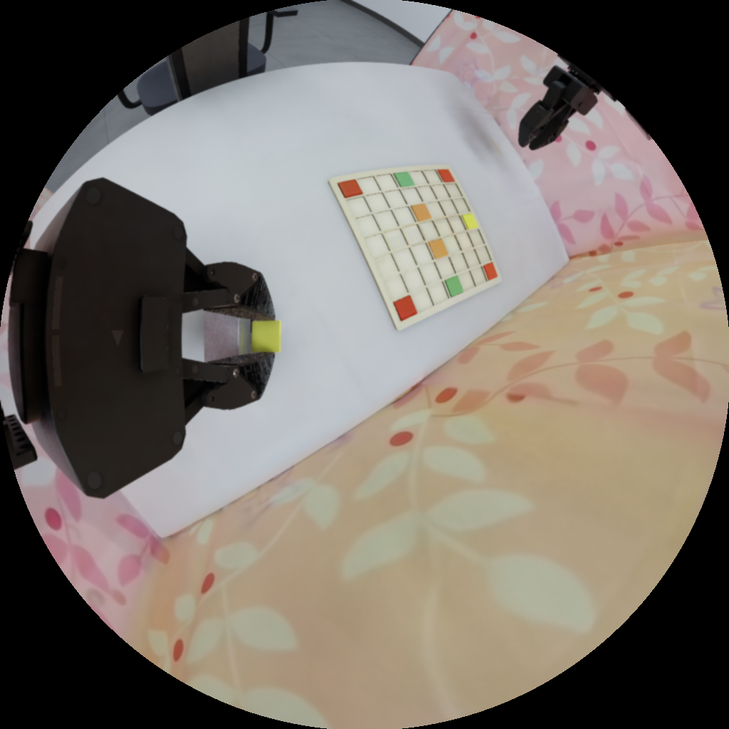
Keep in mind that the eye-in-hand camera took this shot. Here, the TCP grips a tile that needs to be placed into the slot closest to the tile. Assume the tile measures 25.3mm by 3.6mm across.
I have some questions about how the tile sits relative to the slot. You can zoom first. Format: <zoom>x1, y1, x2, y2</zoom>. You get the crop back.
<zoom>210, 270, 330, 390</zoom>
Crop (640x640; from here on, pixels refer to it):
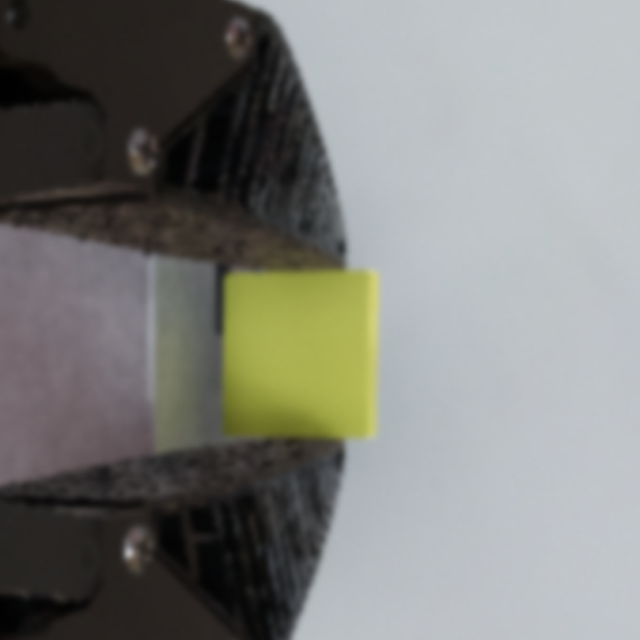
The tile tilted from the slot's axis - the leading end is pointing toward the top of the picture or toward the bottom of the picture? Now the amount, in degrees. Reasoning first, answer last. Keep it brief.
Leading end at (228, 355)
20 mm back along its center line: (341, 354)
If it were straight, that would be at (342, 352)
The difference has a component of 2.2 px toward the bottom of the picture
At about 6.59 px/mm, that's 2.2 / 6.59 = 0.3 mm
Its tail end leans asin(0.3 / 20) = 1° that way, so its leading end points toward the top of the picture
=> 1° up
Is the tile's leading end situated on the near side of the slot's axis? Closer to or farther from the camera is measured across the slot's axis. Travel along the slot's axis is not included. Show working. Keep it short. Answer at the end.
Leading end at (228, 355), slot at (223, 252)
Gap along the axis ≈ 4.0 mm
Pushed straight in, it lands at (207, 355)
Its miss has a component of 18.3 px to the near side
Scale that way ≈ 2.98 px/mm
Offset = 18.3 / 2.98 = 6.1 mm
=> Yes
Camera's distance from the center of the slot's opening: 22.4 cm
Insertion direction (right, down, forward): [-1.00, -0.01, 0.06]
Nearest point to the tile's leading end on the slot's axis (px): (244, 251)
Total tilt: 1°
